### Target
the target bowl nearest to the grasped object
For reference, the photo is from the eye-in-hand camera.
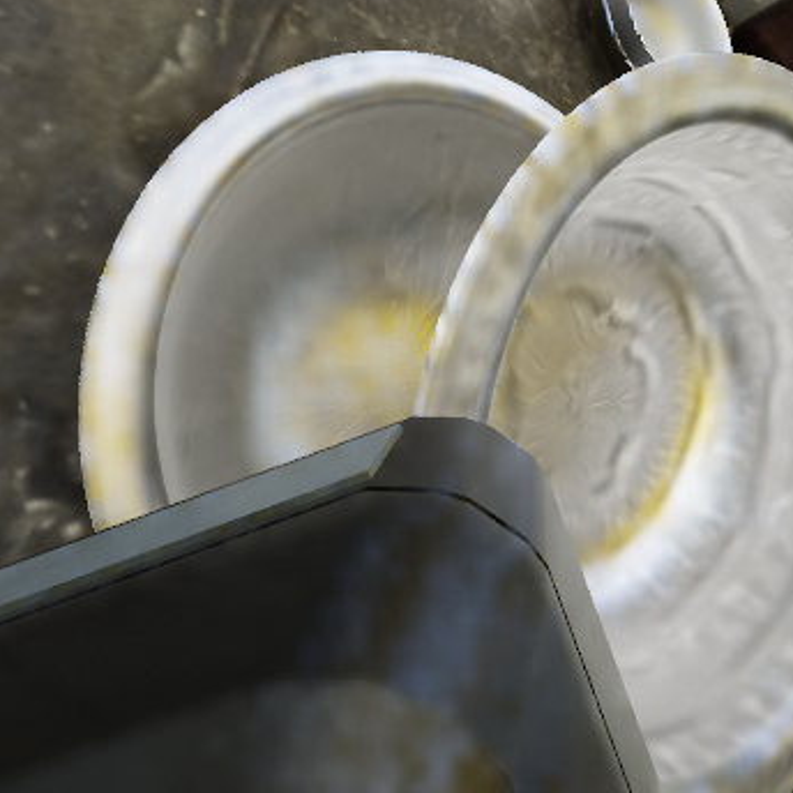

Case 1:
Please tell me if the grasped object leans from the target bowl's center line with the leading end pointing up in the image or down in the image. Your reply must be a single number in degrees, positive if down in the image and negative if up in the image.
-13
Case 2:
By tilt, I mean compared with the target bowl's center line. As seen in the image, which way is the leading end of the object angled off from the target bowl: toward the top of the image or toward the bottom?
top
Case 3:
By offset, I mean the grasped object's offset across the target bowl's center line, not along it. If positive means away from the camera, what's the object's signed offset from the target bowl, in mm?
+5.0 mm
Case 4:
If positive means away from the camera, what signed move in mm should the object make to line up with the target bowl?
-5.0 mm
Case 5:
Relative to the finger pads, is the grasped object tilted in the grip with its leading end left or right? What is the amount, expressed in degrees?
left, 36°
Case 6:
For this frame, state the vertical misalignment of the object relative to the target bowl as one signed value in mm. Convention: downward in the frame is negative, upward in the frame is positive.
-13.6 mm
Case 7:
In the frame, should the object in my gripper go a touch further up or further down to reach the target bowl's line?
up
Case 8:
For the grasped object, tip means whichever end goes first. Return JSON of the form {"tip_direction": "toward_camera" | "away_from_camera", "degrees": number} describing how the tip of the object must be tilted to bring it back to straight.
{"tip_direction": "toward_camera", "degrees": 5}
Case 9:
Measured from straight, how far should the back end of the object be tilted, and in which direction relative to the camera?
5°, away from the camera
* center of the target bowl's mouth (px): x=497, y=367
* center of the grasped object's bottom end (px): x=582, y=397
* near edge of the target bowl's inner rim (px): x=144, y=416
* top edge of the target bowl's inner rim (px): x=458, y=87
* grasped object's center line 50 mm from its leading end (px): x=713, y=428
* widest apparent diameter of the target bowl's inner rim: 642 px
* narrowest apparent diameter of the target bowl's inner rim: 539 px
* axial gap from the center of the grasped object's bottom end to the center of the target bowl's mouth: 32.9 mm
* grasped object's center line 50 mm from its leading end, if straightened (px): x=718, y=379
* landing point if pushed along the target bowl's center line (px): x=514, y=406
